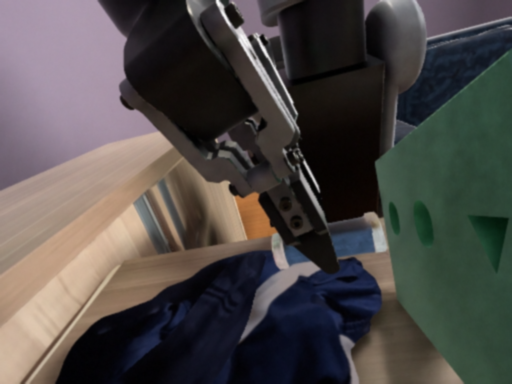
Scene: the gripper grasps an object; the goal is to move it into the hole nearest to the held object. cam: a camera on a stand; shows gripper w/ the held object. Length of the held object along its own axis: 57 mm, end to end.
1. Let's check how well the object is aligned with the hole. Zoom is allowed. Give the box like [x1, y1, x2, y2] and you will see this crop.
[230, 104, 510, 384]
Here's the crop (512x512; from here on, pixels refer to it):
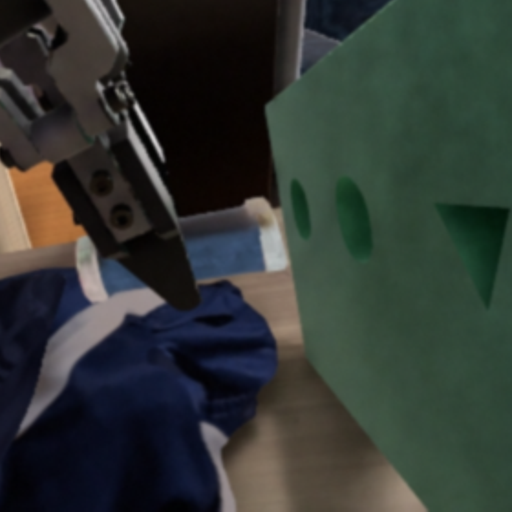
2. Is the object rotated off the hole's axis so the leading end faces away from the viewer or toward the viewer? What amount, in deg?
Toward, 3.9 deg
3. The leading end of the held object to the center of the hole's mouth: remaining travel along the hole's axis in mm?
19.2 mm
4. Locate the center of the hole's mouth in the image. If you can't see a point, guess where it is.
(352, 218)
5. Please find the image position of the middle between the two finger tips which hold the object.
(190, 281)
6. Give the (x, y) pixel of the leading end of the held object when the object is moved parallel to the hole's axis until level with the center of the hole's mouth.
(351, 224)
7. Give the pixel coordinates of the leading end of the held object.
(275, 231)
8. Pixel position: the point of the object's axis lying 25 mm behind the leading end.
(186, 249)
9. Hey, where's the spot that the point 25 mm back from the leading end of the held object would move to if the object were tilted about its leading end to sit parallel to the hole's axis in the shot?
(184, 240)
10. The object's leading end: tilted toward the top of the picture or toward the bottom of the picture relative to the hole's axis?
Up
